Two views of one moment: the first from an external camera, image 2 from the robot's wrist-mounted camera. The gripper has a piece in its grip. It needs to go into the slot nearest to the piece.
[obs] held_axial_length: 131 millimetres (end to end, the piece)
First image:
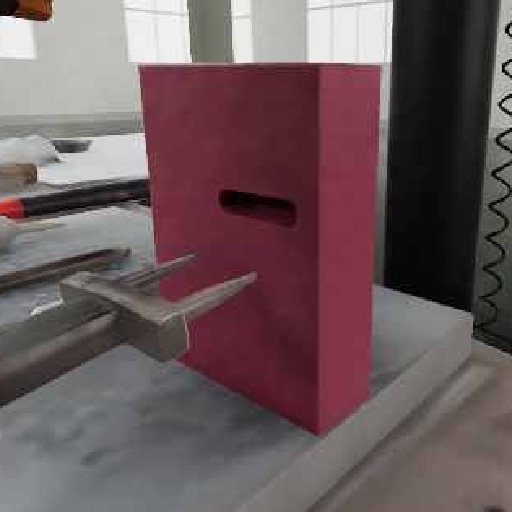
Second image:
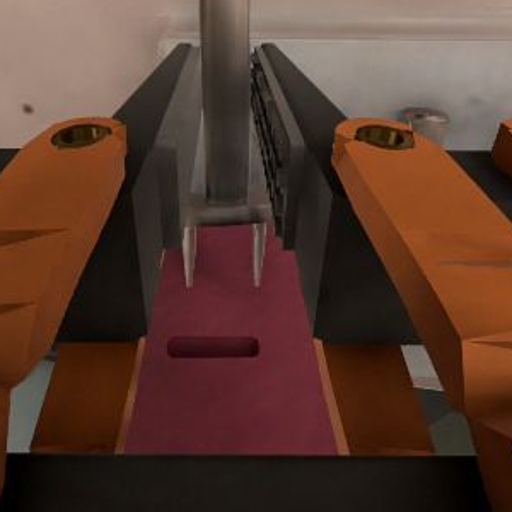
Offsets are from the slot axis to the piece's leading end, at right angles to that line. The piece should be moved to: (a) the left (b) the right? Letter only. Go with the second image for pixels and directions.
a
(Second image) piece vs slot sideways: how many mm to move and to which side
3.4 mm, left
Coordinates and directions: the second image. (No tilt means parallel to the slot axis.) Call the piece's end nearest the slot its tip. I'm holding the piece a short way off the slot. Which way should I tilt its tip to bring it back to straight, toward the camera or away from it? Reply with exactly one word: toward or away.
away
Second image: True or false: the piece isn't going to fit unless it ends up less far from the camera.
True
